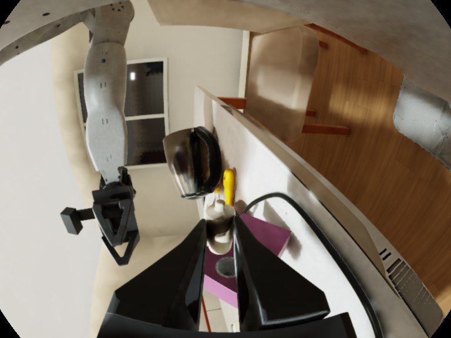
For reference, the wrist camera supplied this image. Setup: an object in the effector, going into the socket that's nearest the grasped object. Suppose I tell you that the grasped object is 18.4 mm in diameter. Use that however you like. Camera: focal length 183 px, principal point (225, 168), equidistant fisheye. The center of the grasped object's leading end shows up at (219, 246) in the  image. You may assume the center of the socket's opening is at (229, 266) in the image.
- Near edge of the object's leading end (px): (219, 255)
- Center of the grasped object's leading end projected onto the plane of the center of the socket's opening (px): (219, 273)
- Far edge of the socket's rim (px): (229, 258)
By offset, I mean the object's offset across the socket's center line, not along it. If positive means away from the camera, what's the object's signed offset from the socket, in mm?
-7.4 mm
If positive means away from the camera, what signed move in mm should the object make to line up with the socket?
+7.4 mm
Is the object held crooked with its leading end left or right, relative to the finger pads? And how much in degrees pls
1.0 deg left
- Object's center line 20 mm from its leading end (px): (220, 226)
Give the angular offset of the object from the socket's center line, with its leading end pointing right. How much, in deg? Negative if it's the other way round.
0.1
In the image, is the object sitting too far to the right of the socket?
No
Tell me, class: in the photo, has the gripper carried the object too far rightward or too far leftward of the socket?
It has carried it too far leftward.
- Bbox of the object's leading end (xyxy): [208, 239, 231, 255]
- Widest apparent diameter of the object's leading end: 23 px
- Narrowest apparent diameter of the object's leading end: 16 px
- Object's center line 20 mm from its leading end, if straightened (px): (220, 226)
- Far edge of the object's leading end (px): (220, 239)
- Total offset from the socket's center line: 10.8 mm
